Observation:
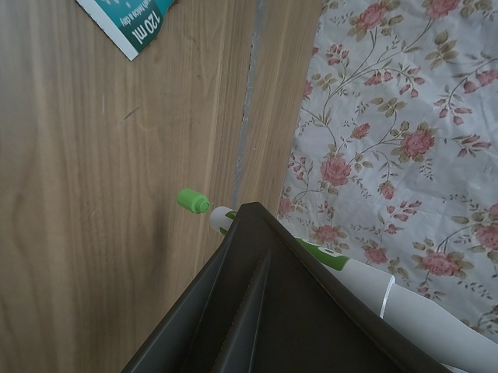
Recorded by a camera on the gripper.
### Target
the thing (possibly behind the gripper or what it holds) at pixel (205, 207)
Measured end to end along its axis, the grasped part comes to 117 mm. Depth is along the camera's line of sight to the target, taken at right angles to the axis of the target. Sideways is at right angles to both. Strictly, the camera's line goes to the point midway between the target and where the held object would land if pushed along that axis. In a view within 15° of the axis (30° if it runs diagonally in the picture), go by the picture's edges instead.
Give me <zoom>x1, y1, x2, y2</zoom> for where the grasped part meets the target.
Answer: <zoom>180, 160, 280, 260</zoom>
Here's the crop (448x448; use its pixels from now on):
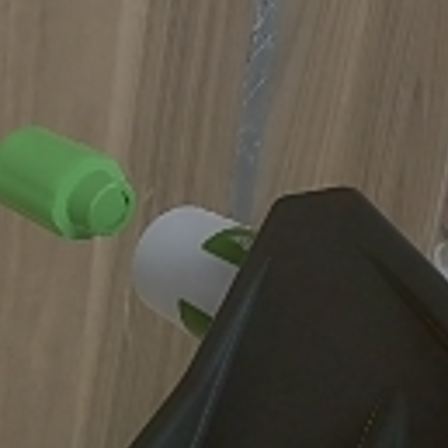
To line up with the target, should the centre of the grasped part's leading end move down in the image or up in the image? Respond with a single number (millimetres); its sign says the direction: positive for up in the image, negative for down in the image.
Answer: 2.4
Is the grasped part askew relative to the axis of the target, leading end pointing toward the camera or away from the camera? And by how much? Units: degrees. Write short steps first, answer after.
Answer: If it were straight, the grasped part would be seen about 52° from end-on
It's seen about 36° from end-on
Its rear end leans 52 - 36 = 16° toward the camera, so its leading end points away from the camera
Answer: Away, 16°
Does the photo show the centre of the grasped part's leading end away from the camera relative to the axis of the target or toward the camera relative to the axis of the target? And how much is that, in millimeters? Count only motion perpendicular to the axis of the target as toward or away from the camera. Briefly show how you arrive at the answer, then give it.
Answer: Leading end at [179, 258], target at [114, 210]
Gap along the axis ≈ 22.6 mm
Pushed straight on, it lands at [88, 213]
Its miss has a component of 21.2 px toward the camera
Scale that way ≈ 4.04 px/mm
Offset = 21.2 / 4.04 = 5.2 mm
Answer: Toward, 5.2 mm
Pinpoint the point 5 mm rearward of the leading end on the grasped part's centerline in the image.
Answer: [196, 267]
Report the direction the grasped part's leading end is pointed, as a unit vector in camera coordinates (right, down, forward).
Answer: [-0.65, -0.14, 0.74]
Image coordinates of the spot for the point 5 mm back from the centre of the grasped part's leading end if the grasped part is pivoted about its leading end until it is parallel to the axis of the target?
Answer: [202, 269]
